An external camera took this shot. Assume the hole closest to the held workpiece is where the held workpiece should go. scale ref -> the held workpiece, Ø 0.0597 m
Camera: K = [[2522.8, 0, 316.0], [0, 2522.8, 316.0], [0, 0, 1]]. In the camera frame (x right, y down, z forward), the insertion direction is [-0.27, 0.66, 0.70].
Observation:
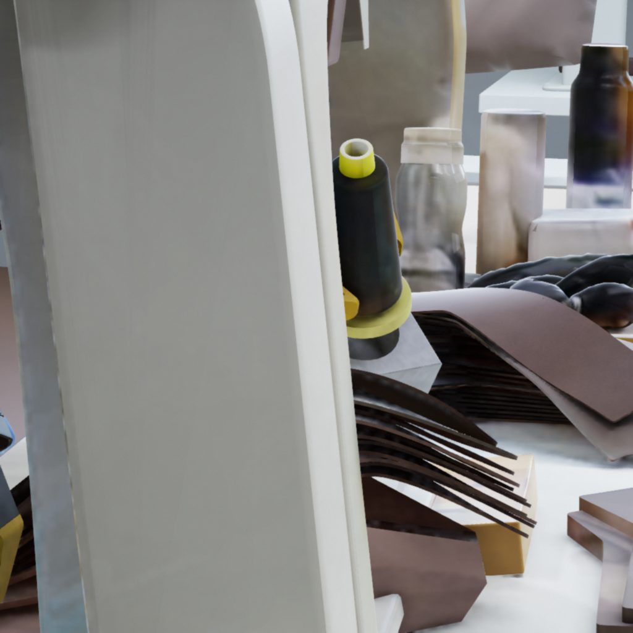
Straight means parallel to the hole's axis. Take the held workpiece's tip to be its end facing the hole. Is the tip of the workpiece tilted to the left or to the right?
The tip is tilted to the right.
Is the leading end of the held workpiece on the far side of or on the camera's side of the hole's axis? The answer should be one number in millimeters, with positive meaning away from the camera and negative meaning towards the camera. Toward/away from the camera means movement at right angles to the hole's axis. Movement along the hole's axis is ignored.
2
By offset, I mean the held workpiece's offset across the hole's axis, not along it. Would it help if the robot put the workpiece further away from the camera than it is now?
No
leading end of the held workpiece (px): [364, 305]
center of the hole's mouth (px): [353, 324]
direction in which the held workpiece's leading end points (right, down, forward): [0.05, 0.73, 0.69]
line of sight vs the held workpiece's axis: 47 degrees
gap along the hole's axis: 16 mm
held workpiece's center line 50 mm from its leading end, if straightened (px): [387, 251]
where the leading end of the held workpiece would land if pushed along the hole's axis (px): [356, 322]
